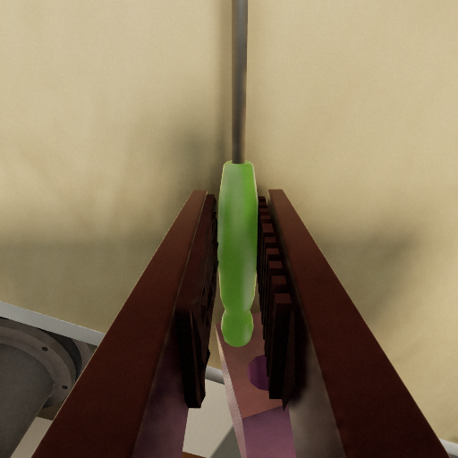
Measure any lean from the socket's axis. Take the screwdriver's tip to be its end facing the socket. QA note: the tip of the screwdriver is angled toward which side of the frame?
Left
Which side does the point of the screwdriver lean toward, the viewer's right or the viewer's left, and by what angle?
The viewer's left, 5°
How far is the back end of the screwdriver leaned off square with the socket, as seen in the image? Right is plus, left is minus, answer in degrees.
5°
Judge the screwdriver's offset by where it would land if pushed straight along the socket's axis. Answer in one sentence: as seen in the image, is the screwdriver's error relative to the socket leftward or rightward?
Its error is leftward.
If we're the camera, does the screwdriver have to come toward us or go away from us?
toward us
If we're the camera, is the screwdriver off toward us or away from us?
away from us
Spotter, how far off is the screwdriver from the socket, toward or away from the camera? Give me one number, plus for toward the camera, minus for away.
-7.6 mm
